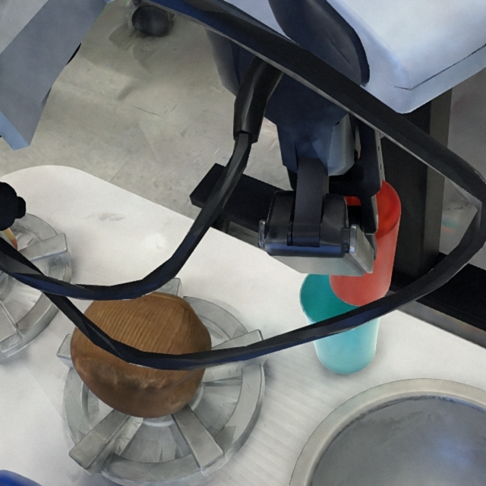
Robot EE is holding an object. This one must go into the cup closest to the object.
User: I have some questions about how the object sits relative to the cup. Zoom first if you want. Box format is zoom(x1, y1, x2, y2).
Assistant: zoom(230, 190, 430, 390)
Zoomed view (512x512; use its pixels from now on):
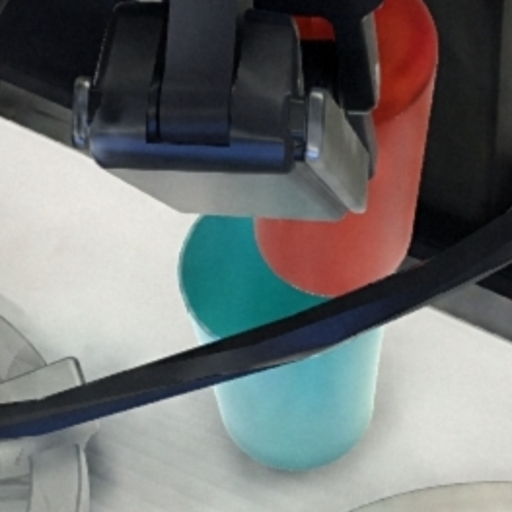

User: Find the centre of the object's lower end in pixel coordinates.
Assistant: (332, 227)

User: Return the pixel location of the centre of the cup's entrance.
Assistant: (284, 266)

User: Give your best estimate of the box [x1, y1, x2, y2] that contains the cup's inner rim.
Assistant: [182, 180, 389, 356]

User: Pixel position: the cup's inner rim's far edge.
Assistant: (280, 180)

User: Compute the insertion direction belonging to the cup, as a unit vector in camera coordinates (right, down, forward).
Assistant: [0.15, 0.57, 0.81]

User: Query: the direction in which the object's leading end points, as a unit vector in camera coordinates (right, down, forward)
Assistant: [0.12, 0.44, 0.89]

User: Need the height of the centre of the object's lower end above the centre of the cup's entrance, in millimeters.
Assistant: 14.1 mm

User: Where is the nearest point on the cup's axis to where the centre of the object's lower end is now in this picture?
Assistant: (282, 233)

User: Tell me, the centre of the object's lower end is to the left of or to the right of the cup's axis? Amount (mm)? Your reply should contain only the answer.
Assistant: Right, 11.1 mm

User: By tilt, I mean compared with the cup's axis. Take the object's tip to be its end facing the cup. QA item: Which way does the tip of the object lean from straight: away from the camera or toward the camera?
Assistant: The tip leans 9° away from the camera.

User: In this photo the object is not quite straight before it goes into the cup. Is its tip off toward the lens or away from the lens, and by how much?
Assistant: Away from the lens, 9°
